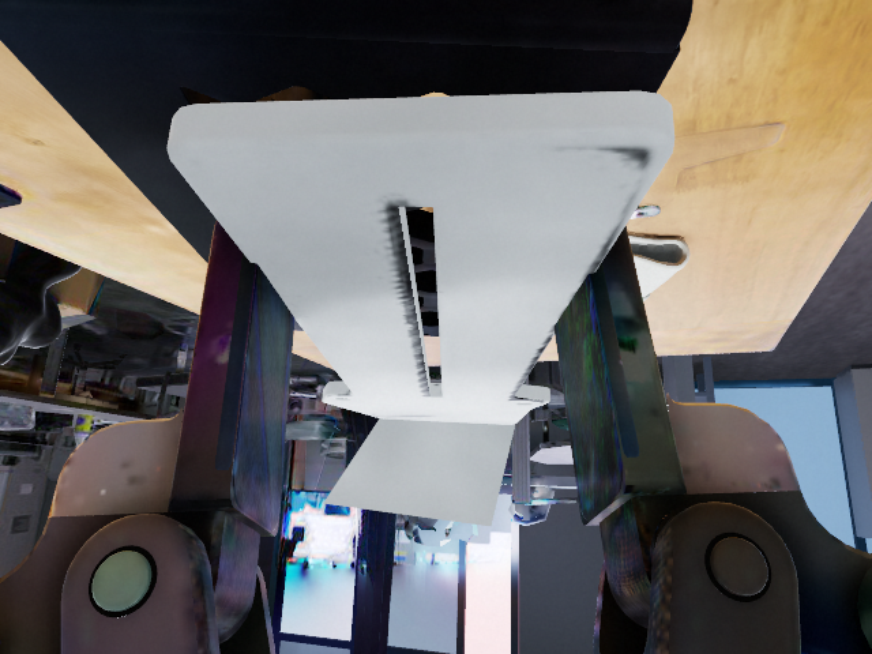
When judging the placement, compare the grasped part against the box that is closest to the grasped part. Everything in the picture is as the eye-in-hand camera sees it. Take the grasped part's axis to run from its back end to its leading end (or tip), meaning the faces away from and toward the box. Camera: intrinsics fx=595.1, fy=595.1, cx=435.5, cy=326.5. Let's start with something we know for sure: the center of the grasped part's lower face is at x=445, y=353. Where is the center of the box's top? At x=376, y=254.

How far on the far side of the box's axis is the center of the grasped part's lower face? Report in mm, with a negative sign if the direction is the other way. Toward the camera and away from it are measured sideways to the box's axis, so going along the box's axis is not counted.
5.9

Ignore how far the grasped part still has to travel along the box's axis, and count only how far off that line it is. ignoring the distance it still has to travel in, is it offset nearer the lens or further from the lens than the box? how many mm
further from the lens, 5.9 mm

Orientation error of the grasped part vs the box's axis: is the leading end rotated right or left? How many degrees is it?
0°

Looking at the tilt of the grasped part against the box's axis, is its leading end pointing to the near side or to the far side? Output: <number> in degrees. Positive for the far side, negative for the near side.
0

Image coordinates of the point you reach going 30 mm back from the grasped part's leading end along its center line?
x=442, y=498

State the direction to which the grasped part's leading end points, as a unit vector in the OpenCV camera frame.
[0.03, -0.96, 0.28]

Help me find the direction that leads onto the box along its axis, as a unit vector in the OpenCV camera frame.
[0.04, -0.96, 0.28]

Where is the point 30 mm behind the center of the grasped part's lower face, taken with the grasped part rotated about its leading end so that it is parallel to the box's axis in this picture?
x=441, y=498

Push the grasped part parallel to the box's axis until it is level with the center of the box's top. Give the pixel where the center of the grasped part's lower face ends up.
x=448, y=269
